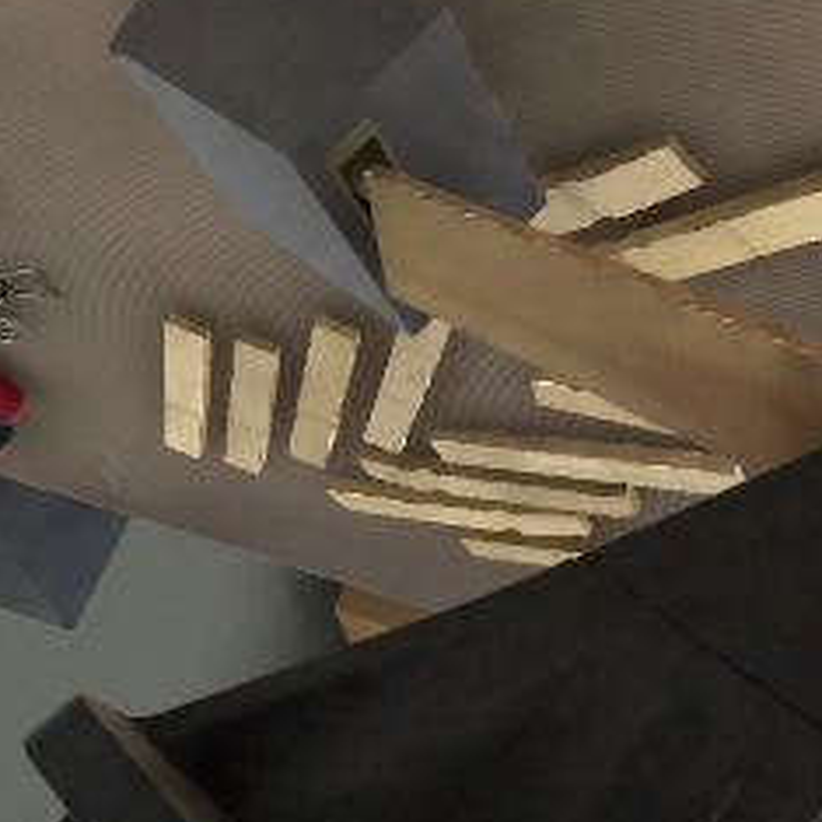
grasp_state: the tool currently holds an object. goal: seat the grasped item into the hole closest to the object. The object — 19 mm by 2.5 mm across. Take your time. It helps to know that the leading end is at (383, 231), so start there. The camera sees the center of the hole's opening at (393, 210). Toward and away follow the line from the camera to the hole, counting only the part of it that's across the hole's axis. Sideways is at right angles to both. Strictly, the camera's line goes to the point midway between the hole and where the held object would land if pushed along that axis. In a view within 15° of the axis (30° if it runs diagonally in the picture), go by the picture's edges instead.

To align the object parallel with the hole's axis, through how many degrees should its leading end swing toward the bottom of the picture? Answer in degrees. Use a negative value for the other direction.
-6

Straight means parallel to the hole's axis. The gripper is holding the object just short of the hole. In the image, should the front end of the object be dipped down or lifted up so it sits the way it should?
up

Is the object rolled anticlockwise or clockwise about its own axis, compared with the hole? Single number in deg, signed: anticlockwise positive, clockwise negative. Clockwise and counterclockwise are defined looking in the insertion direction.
-21

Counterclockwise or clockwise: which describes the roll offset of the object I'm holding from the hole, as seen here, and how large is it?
Clockwise, 21°.

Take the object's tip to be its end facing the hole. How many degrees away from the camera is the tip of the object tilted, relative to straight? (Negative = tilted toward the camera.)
-2°

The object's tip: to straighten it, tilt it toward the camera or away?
Away, by 2°.

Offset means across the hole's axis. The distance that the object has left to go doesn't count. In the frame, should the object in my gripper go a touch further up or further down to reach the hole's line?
up

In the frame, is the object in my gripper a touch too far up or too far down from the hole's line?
down

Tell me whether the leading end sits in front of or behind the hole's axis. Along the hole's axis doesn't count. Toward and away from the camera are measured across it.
in front

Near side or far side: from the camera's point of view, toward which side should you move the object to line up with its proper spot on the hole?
Far side

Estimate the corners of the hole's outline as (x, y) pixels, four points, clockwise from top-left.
(337, 169), (374, 134), (445, 248), (412, 281)

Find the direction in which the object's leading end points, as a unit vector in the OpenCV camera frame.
[-0.73, -0.31, 0.61]

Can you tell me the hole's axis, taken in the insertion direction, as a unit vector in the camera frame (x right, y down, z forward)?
[-0.66, -0.40, 0.64]

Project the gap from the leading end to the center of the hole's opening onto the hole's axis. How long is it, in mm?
3 mm

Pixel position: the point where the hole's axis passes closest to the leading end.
(409, 220)

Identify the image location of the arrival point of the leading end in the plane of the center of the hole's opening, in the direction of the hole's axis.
(368, 221)
